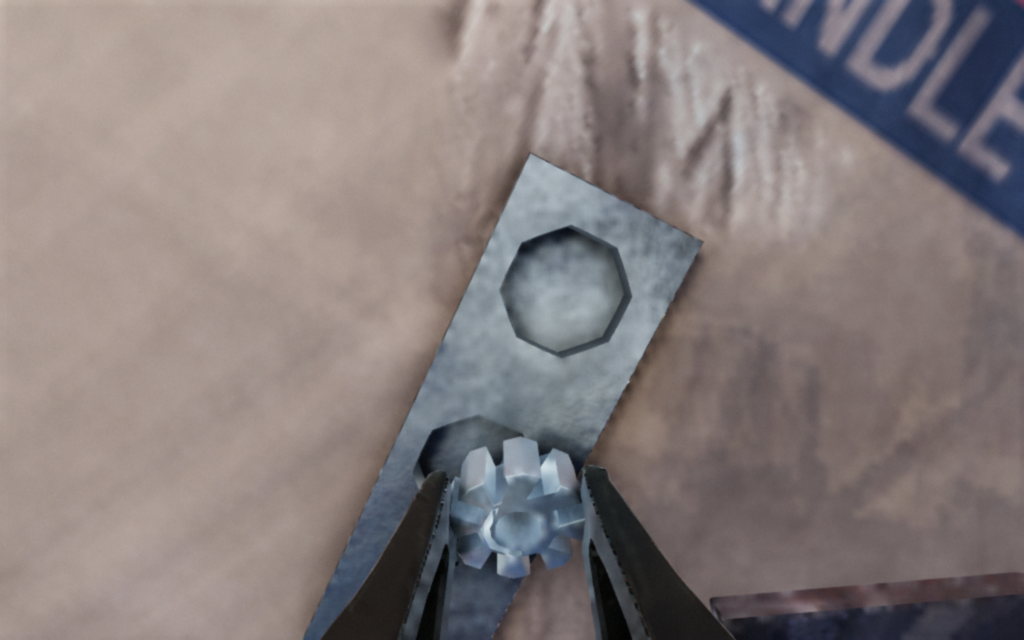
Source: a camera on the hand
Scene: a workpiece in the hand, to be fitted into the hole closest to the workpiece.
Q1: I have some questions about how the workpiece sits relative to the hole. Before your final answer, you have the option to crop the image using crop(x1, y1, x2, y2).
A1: crop(360, 330, 670, 640)
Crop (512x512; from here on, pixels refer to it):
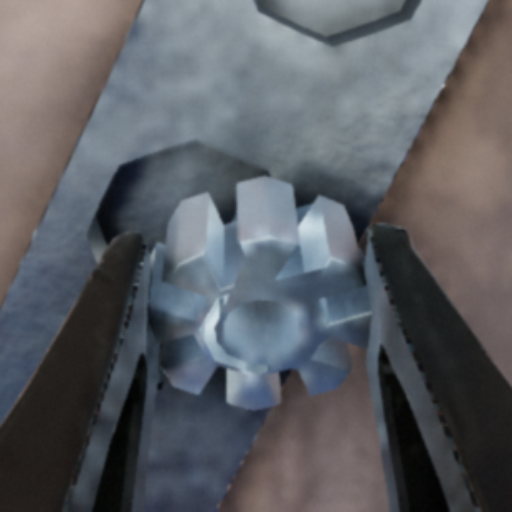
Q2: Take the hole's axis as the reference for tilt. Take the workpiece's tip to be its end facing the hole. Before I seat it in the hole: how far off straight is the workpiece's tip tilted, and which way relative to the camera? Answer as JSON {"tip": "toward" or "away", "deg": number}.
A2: {"tip": "toward", "deg": 15}
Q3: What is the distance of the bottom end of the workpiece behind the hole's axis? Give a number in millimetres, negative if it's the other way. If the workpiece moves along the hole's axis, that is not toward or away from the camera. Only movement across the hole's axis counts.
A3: -1.5
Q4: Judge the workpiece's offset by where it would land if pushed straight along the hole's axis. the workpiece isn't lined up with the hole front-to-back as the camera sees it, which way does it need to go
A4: back, away from the camera
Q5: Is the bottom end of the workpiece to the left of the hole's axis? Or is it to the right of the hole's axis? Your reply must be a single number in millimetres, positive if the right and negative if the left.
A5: 10.5
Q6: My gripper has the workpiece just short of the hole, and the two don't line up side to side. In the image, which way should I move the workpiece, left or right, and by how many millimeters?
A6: Left, 10.5 mm
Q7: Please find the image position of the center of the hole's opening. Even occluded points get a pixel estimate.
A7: [191, 238]
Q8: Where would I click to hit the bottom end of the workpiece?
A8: [257, 262]
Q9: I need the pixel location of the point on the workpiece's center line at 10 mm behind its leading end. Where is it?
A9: [260, 318]
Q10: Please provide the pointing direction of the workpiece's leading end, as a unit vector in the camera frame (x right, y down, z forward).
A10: [-0.03, -0.39, 0.92]
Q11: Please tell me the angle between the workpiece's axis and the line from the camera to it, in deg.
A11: 45°
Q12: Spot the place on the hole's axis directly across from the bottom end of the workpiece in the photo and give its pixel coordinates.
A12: [187, 270]
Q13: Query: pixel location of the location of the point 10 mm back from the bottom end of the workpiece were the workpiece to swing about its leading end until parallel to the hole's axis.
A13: [260, 302]
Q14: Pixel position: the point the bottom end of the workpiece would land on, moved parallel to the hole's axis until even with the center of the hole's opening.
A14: [255, 230]
